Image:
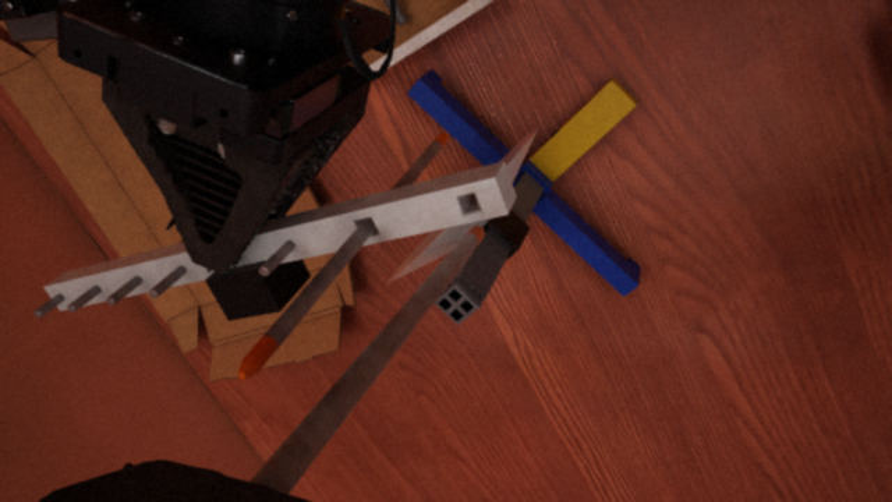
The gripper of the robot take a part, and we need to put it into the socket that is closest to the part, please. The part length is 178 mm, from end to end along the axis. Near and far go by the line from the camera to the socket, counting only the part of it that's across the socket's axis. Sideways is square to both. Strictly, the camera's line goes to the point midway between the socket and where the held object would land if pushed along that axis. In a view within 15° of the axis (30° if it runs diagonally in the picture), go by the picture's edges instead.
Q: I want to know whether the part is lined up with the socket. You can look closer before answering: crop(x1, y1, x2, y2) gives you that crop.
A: crop(420, 170, 560, 310)
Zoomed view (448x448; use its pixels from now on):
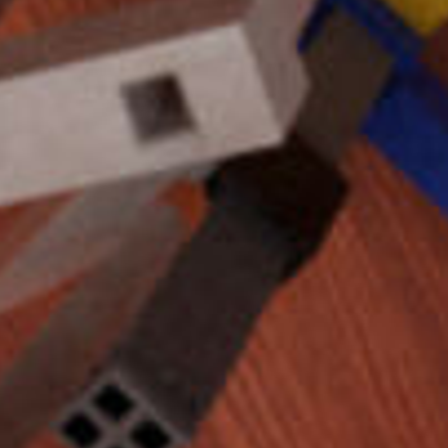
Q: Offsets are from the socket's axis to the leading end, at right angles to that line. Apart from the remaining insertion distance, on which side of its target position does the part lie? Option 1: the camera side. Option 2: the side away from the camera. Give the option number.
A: 2
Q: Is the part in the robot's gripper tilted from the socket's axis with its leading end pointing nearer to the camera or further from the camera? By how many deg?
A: 12° further
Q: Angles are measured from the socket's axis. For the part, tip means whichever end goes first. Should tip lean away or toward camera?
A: toward
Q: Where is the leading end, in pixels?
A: x=191, y=192
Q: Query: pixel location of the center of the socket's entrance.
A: x=155, y=109
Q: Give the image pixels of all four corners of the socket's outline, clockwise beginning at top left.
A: x=117, y=88, x=173, y=75, x=193, y=130, x=138, y=143
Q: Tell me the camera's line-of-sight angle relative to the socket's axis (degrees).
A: 29
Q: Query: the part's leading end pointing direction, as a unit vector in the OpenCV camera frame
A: [0.25, -0.28, 0.93]
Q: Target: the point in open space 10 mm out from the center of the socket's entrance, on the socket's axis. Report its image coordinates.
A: x=129, y=150
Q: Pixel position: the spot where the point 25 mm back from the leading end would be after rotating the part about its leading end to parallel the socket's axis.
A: x=125, y=309
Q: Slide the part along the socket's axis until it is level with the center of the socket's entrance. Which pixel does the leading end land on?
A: x=197, y=182
